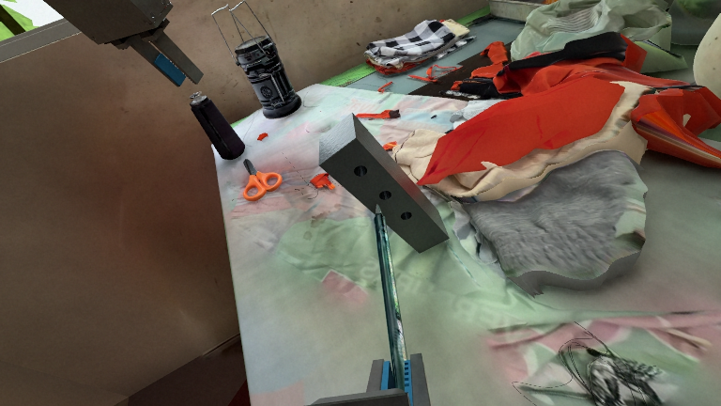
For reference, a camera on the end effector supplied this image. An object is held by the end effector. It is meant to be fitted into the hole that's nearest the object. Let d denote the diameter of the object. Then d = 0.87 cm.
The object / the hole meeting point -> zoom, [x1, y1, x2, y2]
[340, 150, 440, 250]
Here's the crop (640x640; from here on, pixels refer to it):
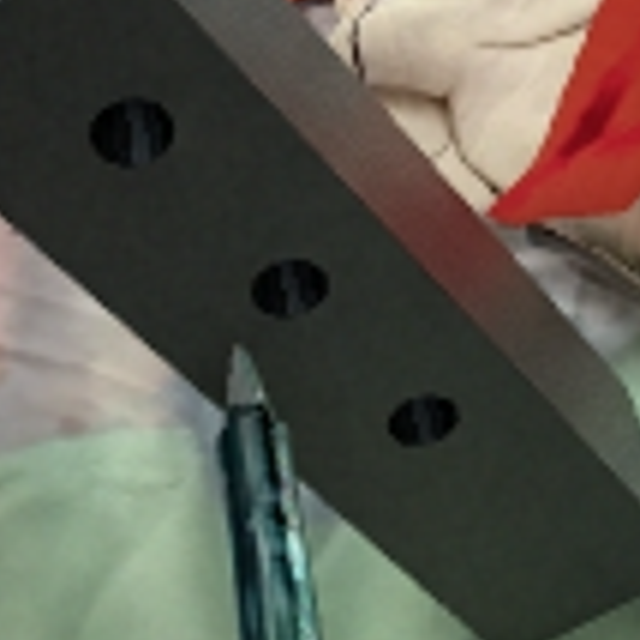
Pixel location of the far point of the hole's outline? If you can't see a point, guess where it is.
(295, 317)
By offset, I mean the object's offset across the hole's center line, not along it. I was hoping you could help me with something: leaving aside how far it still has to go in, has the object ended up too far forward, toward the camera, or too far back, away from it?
forward
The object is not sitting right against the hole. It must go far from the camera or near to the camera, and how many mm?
Far from the camera, by 6.1 mm.
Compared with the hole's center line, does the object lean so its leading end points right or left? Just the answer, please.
right
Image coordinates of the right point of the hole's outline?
(328, 280)
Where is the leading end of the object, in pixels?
(238, 341)
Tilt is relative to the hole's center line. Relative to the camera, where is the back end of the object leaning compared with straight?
Away from the camera
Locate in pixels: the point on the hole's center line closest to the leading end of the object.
(306, 363)
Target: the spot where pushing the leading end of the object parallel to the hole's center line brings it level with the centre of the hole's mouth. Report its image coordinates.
(224, 266)
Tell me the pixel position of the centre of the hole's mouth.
(289, 288)
